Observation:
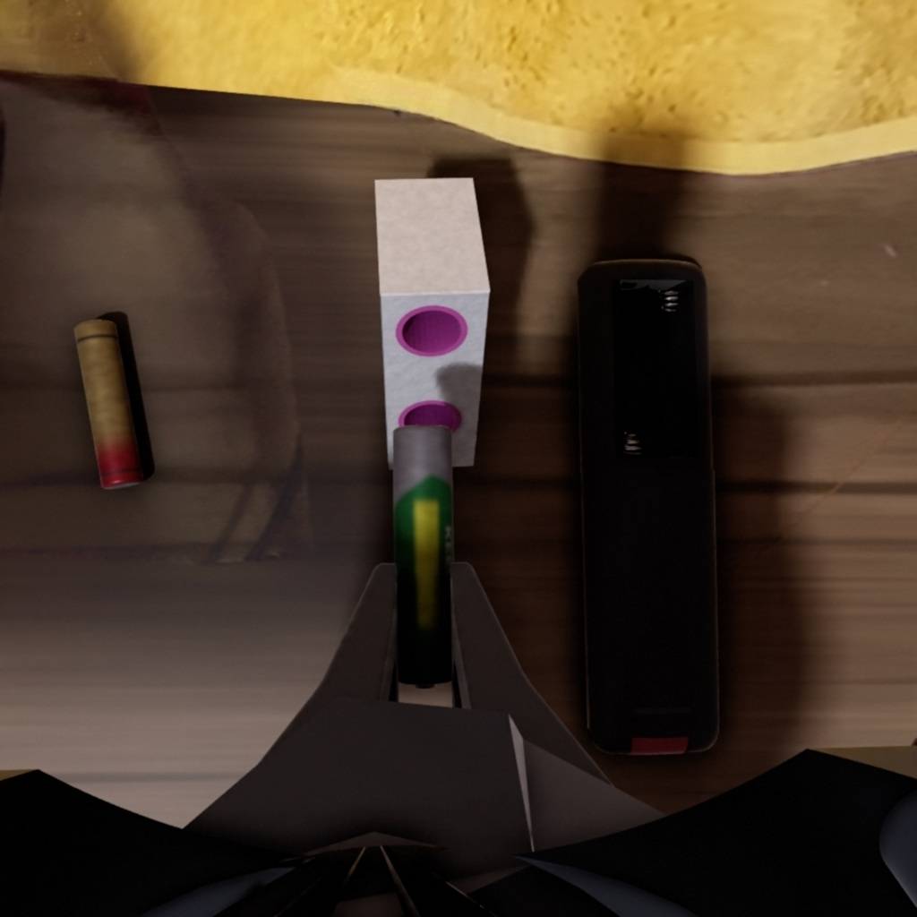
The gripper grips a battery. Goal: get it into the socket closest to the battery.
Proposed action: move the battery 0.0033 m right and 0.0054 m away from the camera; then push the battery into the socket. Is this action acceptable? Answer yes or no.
No. Tilt the battery's back end 4° right and 31° toward the camera, pivoting on its leading end. Then make that move, and push it straight in.
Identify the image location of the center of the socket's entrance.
[431, 331]
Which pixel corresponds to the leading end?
[422, 427]
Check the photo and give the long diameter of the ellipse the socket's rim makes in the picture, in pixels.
60
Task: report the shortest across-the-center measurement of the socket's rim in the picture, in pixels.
42
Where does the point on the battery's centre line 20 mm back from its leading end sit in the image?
[423, 542]
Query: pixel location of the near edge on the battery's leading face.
[420, 423]
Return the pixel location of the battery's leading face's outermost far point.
[424, 431]
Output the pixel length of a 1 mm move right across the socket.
5.0
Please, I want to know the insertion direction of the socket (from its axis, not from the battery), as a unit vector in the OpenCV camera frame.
[-0.09, -0.81, 0.58]
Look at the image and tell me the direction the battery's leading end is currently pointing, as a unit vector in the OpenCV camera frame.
[-0.02, -1.00, 0.09]
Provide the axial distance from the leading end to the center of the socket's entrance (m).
0.0280
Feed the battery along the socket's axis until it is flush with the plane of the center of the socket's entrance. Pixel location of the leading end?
[413, 313]
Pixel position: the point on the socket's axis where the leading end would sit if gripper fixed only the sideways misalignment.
[442, 444]
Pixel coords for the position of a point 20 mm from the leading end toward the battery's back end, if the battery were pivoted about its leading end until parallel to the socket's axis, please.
[429, 525]
